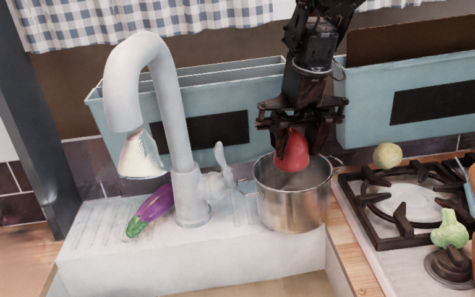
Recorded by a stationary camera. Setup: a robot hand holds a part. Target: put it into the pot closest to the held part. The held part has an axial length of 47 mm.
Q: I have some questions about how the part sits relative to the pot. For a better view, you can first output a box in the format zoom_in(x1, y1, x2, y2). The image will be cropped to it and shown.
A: zoom_in(240, 100, 370, 230)
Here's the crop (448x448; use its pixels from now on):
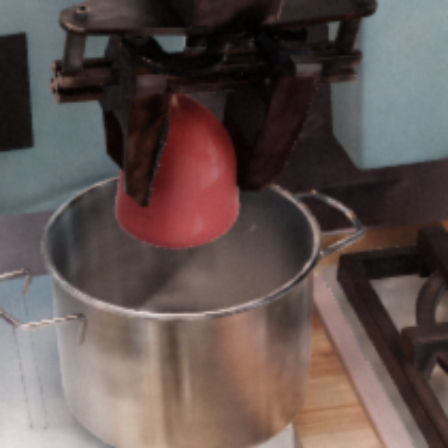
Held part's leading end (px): (179, 221)
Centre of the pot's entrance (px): (179, 234)
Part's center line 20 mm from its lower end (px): (178, 168)
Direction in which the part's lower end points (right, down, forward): [0.08, 0.90, 0.43]
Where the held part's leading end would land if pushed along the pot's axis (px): (179, 227)

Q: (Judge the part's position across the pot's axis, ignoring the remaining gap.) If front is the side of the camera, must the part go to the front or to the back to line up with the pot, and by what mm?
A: To the front, 4.4 mm.

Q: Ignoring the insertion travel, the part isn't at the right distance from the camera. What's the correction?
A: Bring it closer to the camera.

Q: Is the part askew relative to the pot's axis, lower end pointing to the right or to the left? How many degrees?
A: 1 deg left

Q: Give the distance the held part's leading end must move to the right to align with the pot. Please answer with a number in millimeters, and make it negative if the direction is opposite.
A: -0.2

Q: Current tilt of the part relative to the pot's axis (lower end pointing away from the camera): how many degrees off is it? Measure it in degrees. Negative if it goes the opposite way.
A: -4
